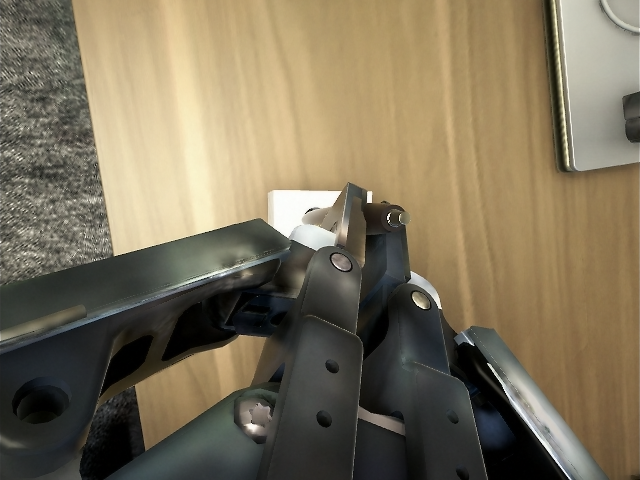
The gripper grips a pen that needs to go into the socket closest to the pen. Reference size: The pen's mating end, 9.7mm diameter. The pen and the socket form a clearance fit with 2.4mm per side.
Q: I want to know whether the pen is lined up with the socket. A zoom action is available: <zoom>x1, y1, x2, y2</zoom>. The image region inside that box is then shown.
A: <zoom>250, 170, 350, 270</zoom>
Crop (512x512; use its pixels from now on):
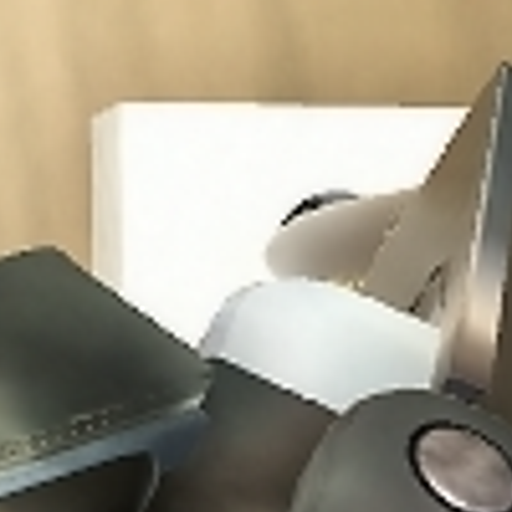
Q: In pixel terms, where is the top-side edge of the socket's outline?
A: (337, 190)
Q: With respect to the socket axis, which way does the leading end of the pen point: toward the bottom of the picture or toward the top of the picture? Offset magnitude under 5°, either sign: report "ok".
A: ok
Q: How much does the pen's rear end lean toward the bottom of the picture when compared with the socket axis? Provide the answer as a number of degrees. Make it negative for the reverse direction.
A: -1
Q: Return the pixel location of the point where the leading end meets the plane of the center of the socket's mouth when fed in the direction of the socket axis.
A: (283, 255)
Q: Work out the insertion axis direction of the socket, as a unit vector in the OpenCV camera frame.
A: [-0.20, -0.07, 0.98]
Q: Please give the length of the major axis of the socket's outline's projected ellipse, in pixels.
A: 133
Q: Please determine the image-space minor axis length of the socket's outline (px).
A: 129
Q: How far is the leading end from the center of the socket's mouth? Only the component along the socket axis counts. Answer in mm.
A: Hard to tell when looking along the axis: roughly 0 to 6 mm. A look from the side would help.
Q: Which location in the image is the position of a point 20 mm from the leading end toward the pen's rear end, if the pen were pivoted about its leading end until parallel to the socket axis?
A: (320, 260)
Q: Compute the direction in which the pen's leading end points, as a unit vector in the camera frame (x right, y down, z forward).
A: [-0.20, -0.04, 0.98]
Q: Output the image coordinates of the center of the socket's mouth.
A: (337, 256)
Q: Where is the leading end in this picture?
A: (287, 255)
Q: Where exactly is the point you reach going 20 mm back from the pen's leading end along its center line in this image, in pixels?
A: (321, 255)
